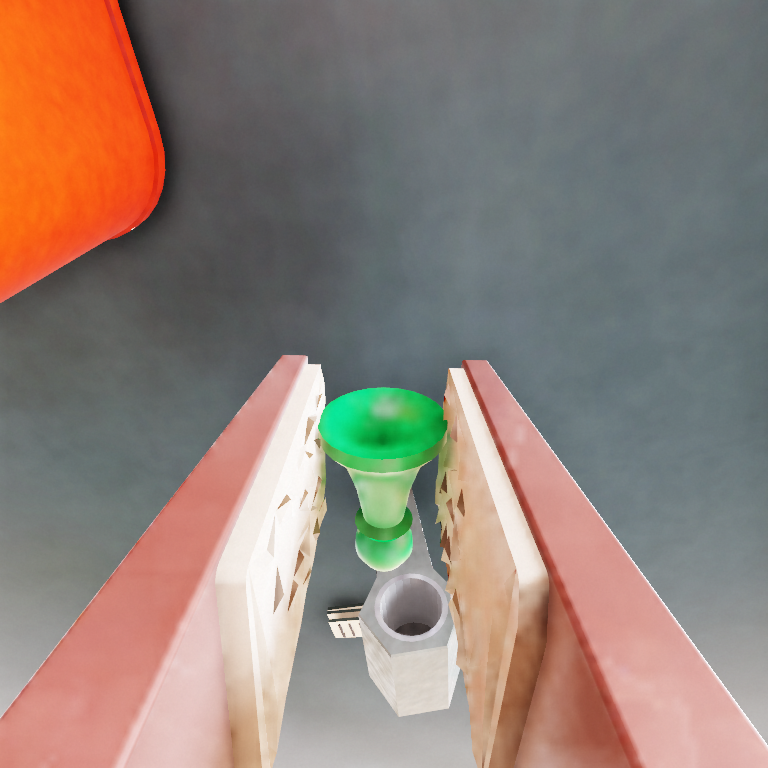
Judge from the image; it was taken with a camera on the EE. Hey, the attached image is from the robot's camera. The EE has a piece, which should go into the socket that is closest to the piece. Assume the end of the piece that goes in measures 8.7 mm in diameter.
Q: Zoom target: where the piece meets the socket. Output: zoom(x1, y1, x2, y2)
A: zoom(180, 348, 600, 768)
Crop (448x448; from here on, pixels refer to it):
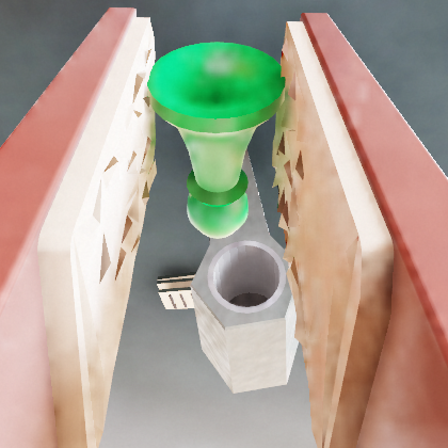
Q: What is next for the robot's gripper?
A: Swing the piece's back end 4° left and 3° toward the camera, pivoting on its leading end. Shift the piece 3.8 mm right and 6.5 mm away from the camera. Then slide it straight in.
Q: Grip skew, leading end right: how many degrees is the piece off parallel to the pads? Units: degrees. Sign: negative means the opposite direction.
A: 2
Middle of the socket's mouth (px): (246, 274)
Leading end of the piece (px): (217, 225)
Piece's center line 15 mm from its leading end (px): (217, 147)
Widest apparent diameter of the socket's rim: 67 px
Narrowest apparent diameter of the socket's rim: 62 px
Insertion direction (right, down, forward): [0.08, 0.84, 0.54]
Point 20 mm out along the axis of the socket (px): (240, 200)
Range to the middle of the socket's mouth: 10.4 cm
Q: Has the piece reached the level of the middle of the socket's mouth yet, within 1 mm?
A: No
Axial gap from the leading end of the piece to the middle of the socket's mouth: 22.8 mm
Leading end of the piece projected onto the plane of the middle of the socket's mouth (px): (228, 311)
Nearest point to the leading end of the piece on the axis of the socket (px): (239, 188)
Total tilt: 6°
